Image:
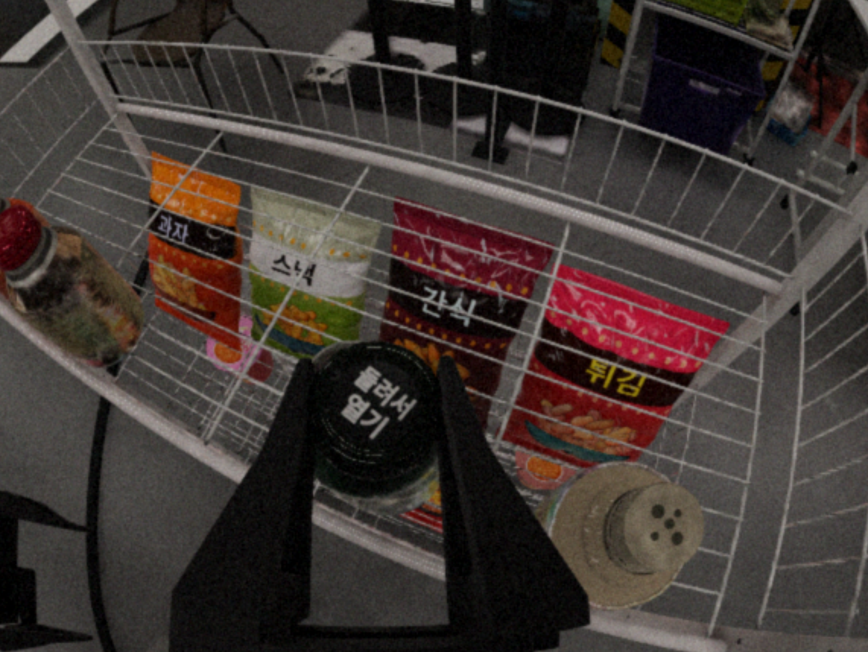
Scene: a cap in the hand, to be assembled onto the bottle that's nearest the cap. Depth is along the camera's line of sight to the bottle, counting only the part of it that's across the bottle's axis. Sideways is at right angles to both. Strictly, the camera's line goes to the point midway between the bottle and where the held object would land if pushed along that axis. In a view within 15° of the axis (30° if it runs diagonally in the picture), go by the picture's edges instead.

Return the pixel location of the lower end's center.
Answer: [375, 417]

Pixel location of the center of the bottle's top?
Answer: [347, 383]

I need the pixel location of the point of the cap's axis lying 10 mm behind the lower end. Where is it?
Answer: [374, 408]

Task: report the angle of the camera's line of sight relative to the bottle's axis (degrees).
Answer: 22°

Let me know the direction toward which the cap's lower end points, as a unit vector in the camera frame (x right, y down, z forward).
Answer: [-0.06, 0.49, 0.87]

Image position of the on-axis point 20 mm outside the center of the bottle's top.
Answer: [335, 360]

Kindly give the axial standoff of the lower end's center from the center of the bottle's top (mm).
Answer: 12 mm

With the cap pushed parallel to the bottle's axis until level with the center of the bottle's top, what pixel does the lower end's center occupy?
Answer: [380, 427]

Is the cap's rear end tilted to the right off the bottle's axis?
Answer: Yes

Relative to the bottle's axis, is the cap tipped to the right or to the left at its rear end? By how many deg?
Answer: Right, 6°

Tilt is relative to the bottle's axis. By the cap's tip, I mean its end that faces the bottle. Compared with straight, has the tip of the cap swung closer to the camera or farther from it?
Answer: farther

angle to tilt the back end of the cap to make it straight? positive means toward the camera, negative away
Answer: -4°

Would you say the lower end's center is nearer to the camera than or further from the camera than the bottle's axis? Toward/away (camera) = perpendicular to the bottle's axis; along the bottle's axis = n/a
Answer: Nearer

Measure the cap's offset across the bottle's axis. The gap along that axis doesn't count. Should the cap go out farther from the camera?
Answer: Yes
